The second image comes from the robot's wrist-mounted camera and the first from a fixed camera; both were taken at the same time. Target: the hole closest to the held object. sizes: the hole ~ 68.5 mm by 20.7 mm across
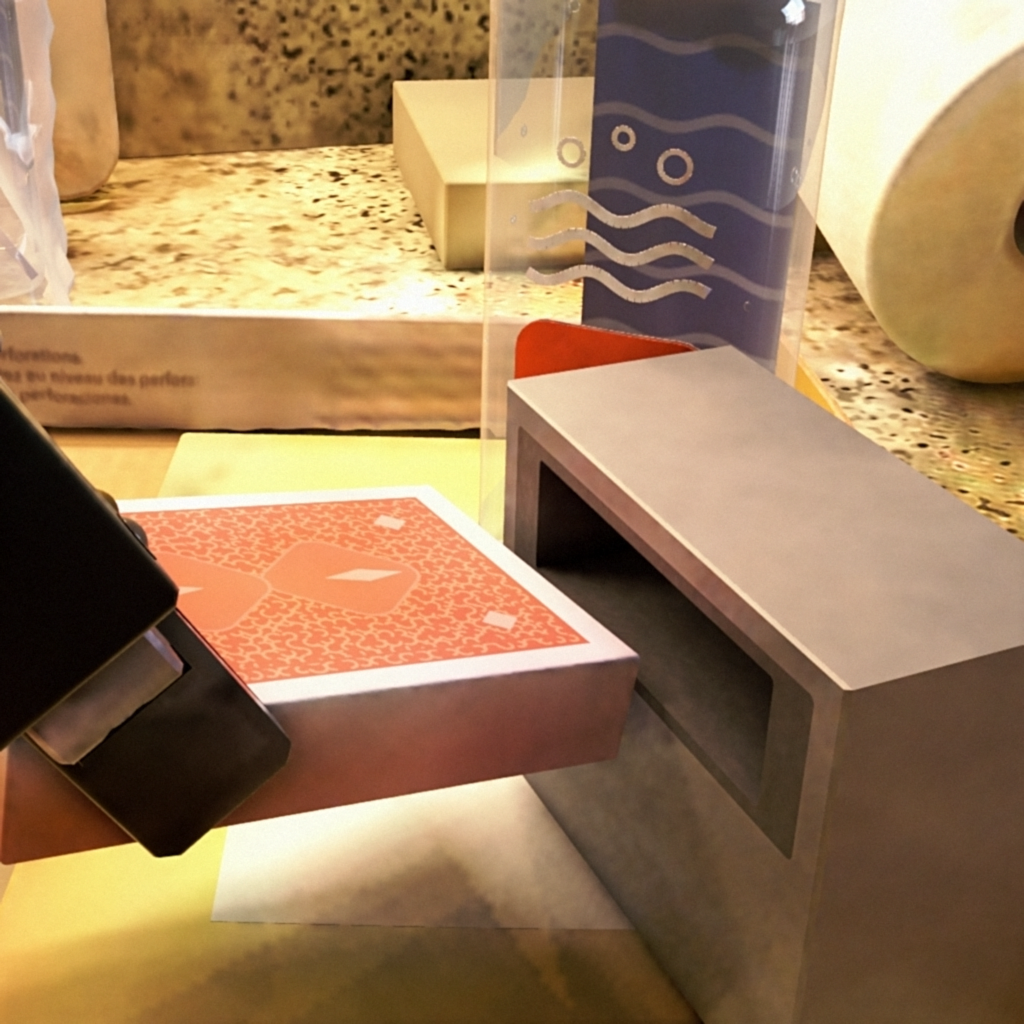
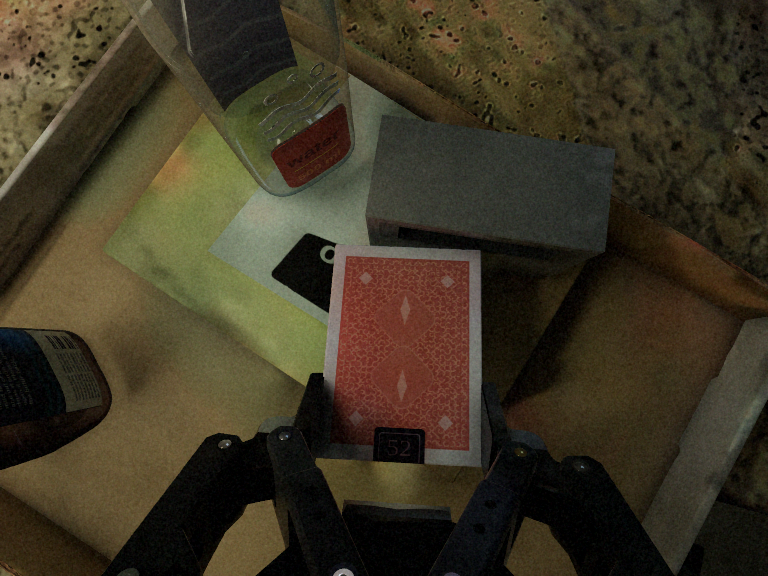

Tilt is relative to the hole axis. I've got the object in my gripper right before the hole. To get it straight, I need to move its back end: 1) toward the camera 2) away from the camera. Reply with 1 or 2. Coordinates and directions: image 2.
2
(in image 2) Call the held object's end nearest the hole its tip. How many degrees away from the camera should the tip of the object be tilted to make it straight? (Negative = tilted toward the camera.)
-10°
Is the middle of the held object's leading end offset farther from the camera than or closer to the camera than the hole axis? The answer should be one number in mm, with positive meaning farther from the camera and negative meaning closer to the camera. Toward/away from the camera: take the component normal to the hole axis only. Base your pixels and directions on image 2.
12
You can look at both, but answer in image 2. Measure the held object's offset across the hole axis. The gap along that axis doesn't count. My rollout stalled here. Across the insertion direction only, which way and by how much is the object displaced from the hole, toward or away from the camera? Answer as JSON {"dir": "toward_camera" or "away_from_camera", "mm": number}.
{"dir": "away_from_camera", "mm": 12}
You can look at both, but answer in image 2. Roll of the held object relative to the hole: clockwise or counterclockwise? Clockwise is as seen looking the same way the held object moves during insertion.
Counterclockwise
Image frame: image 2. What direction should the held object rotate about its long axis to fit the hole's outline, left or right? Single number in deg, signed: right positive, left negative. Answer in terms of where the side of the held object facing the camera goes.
2
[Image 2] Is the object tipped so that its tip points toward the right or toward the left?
Its tip points toward the left.
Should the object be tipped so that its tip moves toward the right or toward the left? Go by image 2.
Its tip should move toward the right.
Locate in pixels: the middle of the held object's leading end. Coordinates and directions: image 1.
(516, 609)
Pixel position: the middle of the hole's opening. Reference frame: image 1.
(638, 615)
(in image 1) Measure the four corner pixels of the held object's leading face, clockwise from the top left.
(430, 481), (643, 656), (619, 760), (415, 571)
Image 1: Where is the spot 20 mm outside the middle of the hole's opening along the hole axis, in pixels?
(514, 643)
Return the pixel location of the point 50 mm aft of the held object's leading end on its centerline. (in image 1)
(232, 640)
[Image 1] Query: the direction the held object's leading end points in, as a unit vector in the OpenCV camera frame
[0.84, -0.06, 0.54]
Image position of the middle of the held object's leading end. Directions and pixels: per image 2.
(407, 253)
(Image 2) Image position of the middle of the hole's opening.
(475, 244)
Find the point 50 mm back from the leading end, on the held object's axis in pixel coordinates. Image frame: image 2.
(403, 360)
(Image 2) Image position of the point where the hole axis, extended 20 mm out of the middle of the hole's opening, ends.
(469, 289)
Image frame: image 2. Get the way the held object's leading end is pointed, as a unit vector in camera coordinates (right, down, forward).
[0.05, -0.95, 0.31]
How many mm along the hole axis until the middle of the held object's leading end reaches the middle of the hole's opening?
6 mm
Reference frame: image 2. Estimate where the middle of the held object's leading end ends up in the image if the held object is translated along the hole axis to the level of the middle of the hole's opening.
(409, 241)
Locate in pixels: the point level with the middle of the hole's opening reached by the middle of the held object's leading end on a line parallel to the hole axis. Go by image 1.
(549, 602)
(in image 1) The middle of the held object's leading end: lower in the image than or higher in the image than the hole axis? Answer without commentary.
Higher
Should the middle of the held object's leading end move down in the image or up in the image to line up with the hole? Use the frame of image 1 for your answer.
Down
